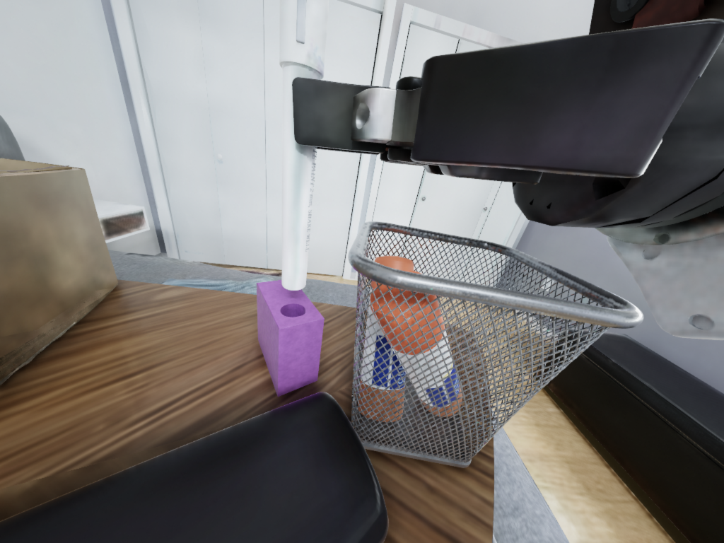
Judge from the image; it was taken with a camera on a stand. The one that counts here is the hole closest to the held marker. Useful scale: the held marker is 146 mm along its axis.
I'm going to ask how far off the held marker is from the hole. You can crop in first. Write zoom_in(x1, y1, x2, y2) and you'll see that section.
zoom_in(210, 190, 360, 340)
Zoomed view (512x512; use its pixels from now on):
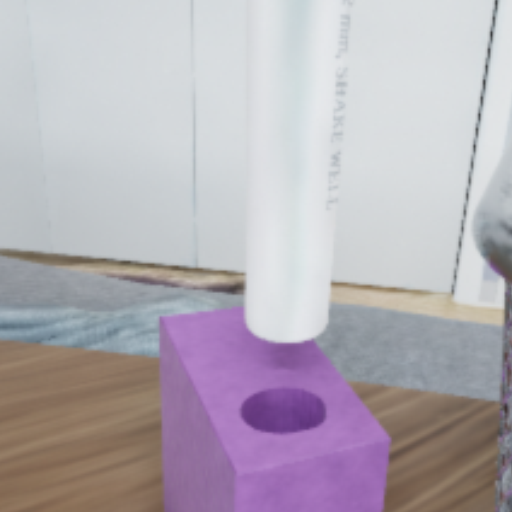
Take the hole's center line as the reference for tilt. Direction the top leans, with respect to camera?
Toward the camera.
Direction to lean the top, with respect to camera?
Away from the camera.
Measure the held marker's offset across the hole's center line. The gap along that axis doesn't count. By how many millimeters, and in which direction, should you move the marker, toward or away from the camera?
1.6 mm toward the camera
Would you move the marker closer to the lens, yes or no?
Yes
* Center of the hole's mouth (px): [284, 410]
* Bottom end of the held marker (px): [287, 324]
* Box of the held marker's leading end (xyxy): [245, 305, 327, 345]
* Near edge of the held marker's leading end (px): [286, 345]
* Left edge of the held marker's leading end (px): [245, 323]
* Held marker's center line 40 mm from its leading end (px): [295, 98]
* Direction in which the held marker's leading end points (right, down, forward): [-0.17, 0.89, 0.43]
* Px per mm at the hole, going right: 5.8
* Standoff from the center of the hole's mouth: 16.5 mm
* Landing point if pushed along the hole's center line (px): [283, 404]
